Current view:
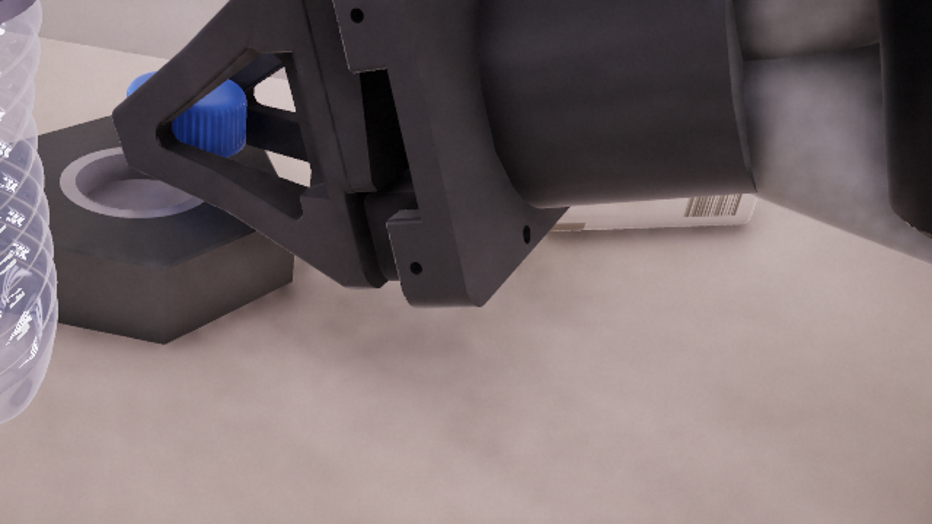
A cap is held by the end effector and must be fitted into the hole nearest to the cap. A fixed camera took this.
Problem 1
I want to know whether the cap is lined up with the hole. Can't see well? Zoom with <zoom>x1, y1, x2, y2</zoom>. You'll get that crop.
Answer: <zoom>0, 0, 420, 420</zoom>
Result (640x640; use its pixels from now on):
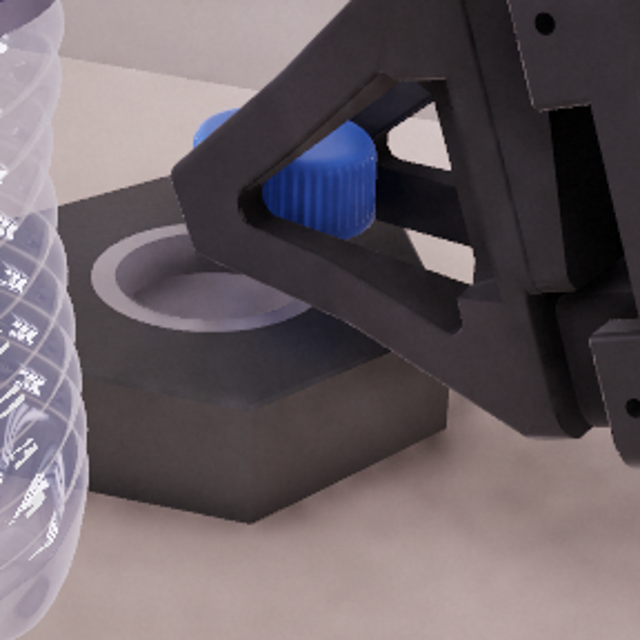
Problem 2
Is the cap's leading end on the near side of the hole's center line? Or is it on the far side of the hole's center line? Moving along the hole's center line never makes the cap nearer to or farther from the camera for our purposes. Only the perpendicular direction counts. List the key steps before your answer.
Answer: Bottom at (284, 208), hole at (213, 274)
Gap along the axis ≈ 10.5 mm
Pushed straight in, it lands at (284, 264)
Its miss has a component of 11.0 px to the far side
Scale that way ≈ 2.84 px/mm
Offset = 11.0 / 2.84 = 3.9 mm
Answer: far side
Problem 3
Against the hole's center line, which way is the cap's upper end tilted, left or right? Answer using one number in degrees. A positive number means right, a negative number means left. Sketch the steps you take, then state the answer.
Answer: Bottom at (284, 208)
10 mm back along its center line: (286, 152)
If it were straight, that would be at (284, 153)
The difference has a component of 2.1 px right
At about 6.37 px/mm, that's 2.1 / 6.37 = 0.3 mm
Its upper end leans asin(0.3 / 10) = 2° that way, so its bottom points left
Answer: 2
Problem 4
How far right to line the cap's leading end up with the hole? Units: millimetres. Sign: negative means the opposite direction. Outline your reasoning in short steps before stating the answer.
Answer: Bottom at (284, 208), hole at (213, 274)
Gap along the axis ≈ 10.5 mm
Pushed straight in, it lands at (284, 264)
Its miss has a component of 71.0 px right
Scale that way ≈ 6.22 px/mm
Offset = 71.0 / 6.22 = 11.4 mm
Answer: -11.4
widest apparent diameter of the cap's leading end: 185 px
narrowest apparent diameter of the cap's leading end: 71 px
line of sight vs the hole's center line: 61°
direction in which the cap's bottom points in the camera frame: [-0.17, 0.86, 0.48]
